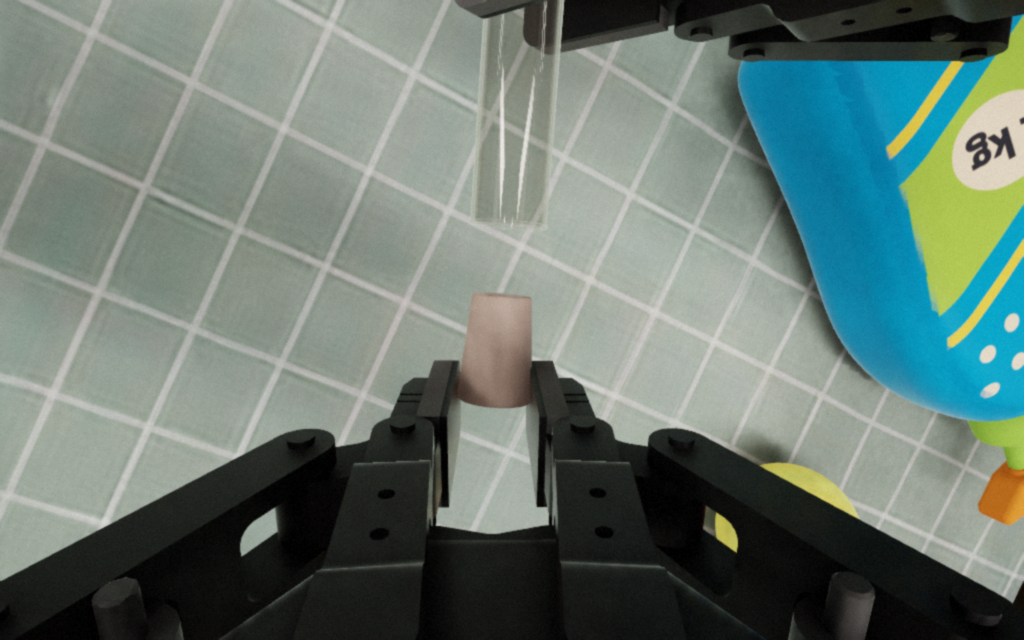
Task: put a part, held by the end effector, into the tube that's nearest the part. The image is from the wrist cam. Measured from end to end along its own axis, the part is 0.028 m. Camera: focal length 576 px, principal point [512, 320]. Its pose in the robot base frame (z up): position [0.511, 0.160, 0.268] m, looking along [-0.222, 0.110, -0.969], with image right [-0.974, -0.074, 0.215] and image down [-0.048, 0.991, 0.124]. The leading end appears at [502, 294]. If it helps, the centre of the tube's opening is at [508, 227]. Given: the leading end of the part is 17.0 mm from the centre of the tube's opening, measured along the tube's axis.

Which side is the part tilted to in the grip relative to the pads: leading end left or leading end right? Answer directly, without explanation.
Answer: right
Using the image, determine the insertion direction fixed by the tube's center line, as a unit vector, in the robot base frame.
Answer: [0.00, -1.00, -0.01]
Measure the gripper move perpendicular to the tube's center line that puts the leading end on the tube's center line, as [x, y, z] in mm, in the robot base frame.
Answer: [0.5, 0.0, 3.8]
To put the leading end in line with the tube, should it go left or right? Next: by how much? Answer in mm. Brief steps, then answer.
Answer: Leading end at [502, 294], tube at [508, 227]
Gap along the axis ≈ 17.0 mm
Pushed straight in, it lands at [506, 228]
Its miss has a component of 1.2 px left
Scale that way ≈ 3.98 px/mm
Offset = 1.2 / 3.98 = 0.3 mm
Final answer: right, 0.3 mm
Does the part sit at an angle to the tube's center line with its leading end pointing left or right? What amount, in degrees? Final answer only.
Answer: 0°
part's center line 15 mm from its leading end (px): [497, 352]
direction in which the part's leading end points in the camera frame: [0.08, -0.99, -0.09]
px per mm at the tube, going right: 4.0
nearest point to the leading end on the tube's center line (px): [503, 295]
